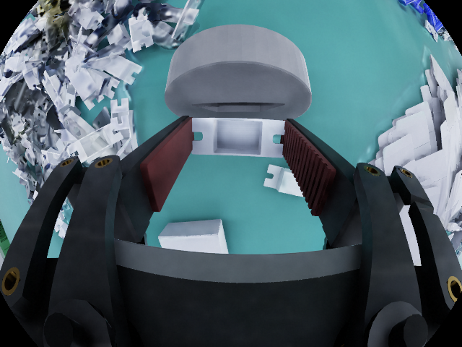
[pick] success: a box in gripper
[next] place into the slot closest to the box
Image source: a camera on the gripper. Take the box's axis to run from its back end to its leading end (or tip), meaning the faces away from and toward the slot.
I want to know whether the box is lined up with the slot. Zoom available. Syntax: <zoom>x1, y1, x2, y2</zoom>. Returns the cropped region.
<zoom>100, 20, 290, 210</zoom>
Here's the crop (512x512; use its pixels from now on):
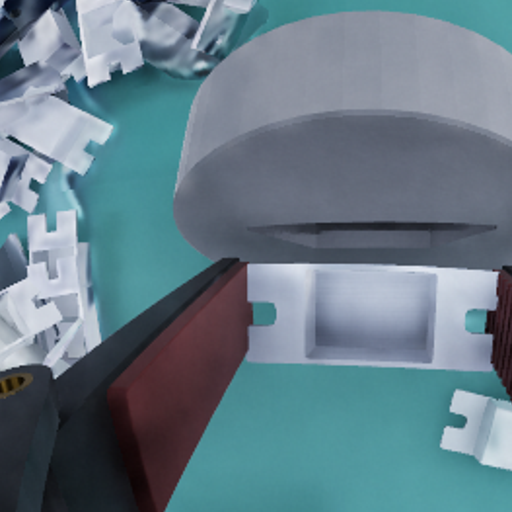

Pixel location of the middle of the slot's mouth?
(371,235)

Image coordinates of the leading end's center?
(372,262)

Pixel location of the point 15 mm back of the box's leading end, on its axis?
(370,321)

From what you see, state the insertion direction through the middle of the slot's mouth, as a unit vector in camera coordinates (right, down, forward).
[0.01, -1.00, 0.06]

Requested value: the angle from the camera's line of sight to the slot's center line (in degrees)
65

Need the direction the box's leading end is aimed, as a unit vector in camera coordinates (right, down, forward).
[0.02, -0.93, -0.37]

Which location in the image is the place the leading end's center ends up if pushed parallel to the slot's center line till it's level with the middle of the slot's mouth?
(372,232)

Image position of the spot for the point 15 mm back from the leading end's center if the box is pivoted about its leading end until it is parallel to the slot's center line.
(371,320)

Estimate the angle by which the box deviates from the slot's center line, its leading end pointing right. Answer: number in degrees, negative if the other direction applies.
+1

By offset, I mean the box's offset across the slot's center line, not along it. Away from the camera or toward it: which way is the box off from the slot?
toward

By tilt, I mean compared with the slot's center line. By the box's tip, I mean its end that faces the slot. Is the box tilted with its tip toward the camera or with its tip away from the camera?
It's tilted 25° with its tip toward the camera.

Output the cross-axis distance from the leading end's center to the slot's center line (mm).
2
